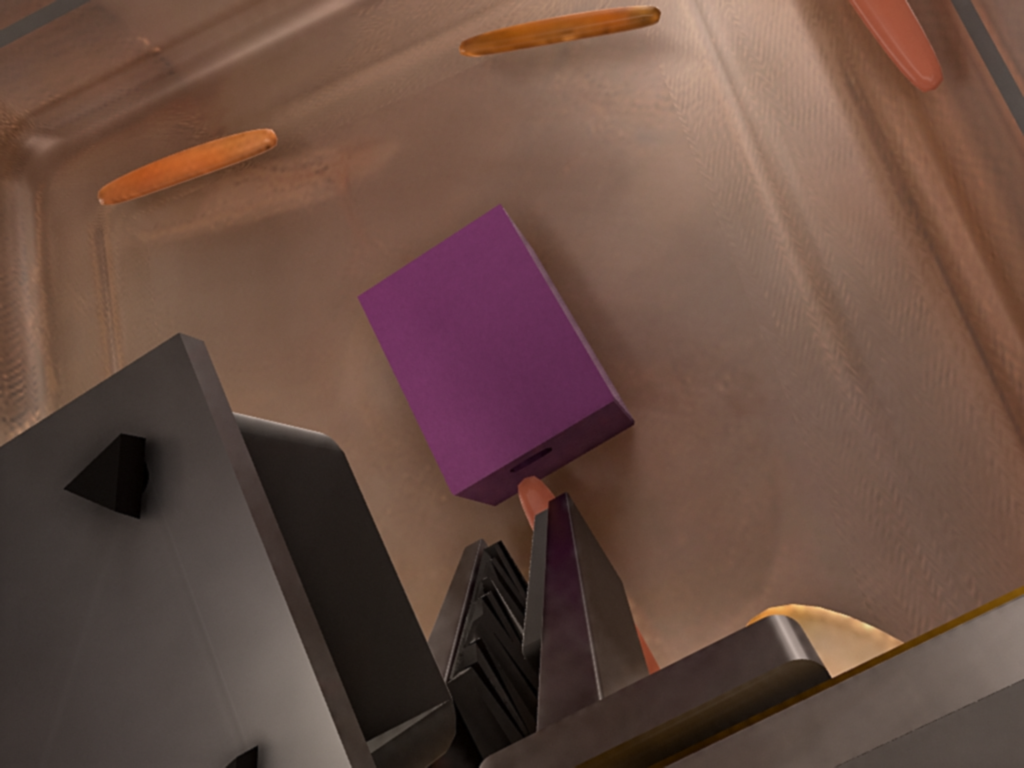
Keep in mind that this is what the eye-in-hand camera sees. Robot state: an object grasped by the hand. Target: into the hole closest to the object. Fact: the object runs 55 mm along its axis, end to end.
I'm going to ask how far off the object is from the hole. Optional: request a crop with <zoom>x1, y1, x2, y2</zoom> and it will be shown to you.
<zoom>480, 420, 580, 520</zoom>
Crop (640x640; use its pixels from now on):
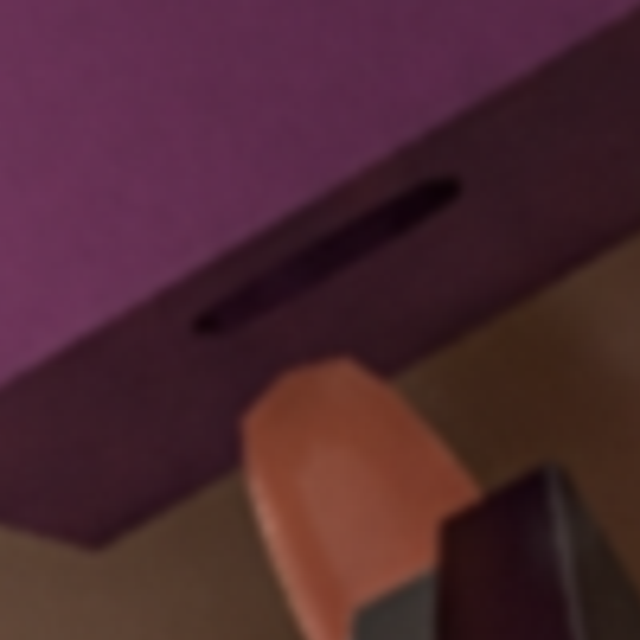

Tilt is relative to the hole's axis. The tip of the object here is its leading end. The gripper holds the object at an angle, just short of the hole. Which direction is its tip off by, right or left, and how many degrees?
Left, 3 degrees

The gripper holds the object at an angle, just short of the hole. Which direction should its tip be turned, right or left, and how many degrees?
Right, 3 degrees

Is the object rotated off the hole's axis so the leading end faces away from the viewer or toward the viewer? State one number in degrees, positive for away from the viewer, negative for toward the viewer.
-9

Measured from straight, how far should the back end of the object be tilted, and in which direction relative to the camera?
9°, toward the camera

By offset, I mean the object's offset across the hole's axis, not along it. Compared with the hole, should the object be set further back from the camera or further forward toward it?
Further forward

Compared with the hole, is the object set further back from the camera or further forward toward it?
Further back

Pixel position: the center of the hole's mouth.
[327, 257]

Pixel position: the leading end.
[287, 372]

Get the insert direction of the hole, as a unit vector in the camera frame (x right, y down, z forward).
[-0.44, -0.83, 0.35]

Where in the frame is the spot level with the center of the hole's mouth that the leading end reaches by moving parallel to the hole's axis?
[262, 323]

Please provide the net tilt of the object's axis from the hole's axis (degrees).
10
